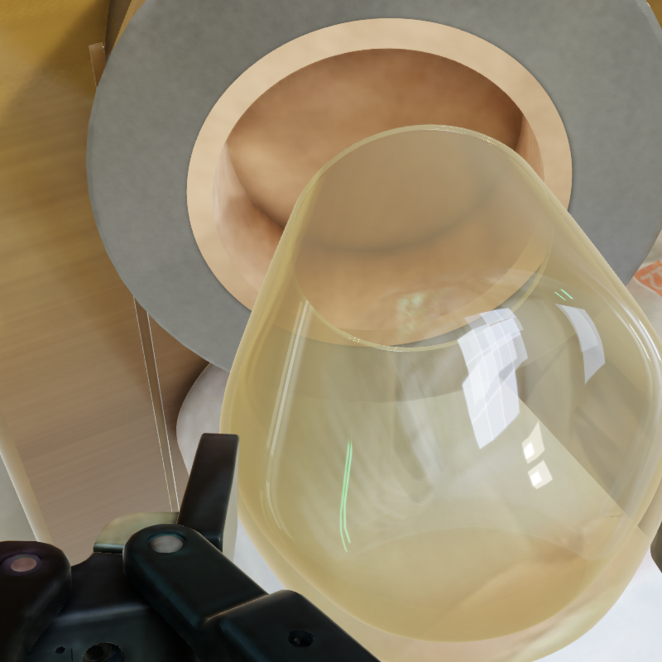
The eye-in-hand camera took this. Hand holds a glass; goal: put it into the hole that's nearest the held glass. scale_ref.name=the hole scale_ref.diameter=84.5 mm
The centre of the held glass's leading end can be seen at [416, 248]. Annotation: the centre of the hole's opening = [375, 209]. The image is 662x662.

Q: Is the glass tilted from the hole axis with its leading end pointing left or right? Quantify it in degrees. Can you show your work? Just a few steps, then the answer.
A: Leading end at [416, 248]
50 mm back along its center line: [433, 374]
If it were straight, that would be at [430, 386]
The difference has a component of 3.3 px right
At about 4.61 px/mm, that's 3.3 / 4.61 = 0.7 mm
Its tail end leans asin(0.7 / 50) = 1° that way, so its leading end points left
Final answer: left, 1 degree

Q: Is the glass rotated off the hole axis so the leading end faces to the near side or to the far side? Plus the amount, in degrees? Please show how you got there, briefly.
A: If it were straight, the glass would be seen about 37° from end-on
It's seen about 33° from end-on
Its tail end leans 37 - 33 = 4° to the near side, so its leading end points to the far side
Final answer: far side, 4 degrees

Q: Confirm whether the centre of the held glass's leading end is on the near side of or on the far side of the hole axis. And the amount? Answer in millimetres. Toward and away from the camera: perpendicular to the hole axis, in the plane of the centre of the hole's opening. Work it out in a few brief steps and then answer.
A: Leading end at [416, 248], hole at [375, 209]
Gap along the axis ≈ 4.9 mm
Pushed straight in, it lands at [415, 237]
Its miss has a component of 32.4 px to the far side
Scale that way ≈ 3.16 px/mm
Offset = 32.4 / 3.16 = 10.3 mm
Final answer: far side, 10.3 mm
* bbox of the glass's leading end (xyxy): [285, 122, 553, 349]
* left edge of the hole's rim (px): [216, 226]
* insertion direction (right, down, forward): [0.05, -0.74, 0.67]
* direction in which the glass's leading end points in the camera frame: [0.05, -0.69, 0.73]
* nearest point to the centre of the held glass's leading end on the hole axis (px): [375, 220]
